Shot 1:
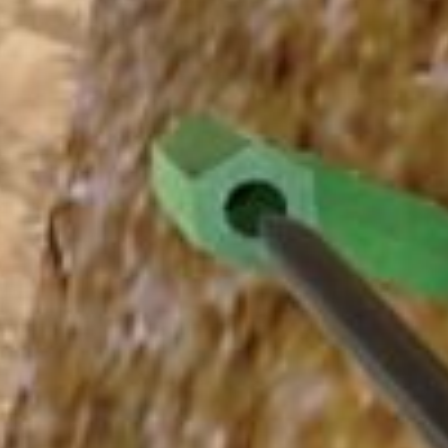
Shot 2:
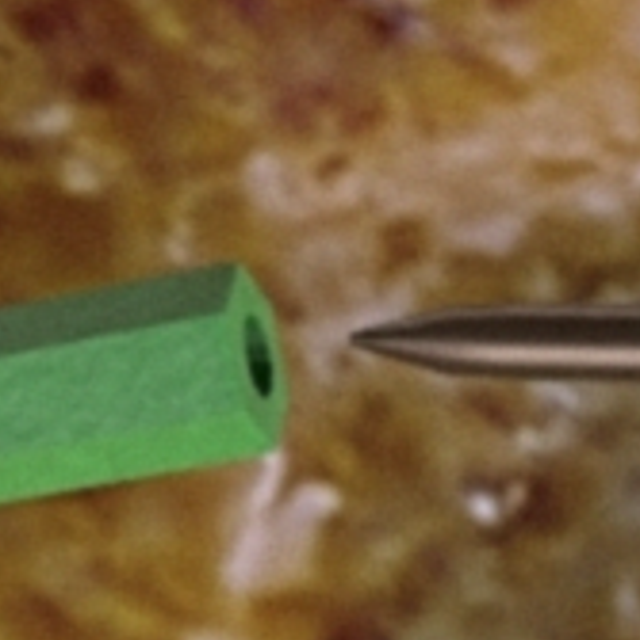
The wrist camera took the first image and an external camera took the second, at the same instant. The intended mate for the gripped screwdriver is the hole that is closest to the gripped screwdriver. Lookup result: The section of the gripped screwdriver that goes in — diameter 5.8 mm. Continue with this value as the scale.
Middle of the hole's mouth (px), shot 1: (256, 209)
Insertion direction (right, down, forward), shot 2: [-0.95, 0.17, 0.26]
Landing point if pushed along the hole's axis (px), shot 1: (256, 209)
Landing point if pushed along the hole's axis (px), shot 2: (258, 357)
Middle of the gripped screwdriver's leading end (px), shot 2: (350, 339)
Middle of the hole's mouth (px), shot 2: (258, 356)
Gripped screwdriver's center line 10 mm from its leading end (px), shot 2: (486, 341)
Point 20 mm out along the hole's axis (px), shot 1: (285, 235)
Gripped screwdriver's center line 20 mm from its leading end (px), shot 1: (327, 285)
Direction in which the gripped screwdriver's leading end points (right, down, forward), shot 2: [-0.99, -0.02, 0.12]

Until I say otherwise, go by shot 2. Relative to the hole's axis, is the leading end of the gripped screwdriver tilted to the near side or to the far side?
Near side

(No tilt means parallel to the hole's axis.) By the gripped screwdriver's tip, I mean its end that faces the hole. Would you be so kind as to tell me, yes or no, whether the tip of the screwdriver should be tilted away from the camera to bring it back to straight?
Yes
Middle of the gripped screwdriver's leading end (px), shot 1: (266, 218)

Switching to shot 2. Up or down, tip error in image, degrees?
Up 11.8°

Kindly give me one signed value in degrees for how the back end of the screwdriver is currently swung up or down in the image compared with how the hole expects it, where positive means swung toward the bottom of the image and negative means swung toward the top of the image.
+11.8°
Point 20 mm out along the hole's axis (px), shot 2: (520, 306)
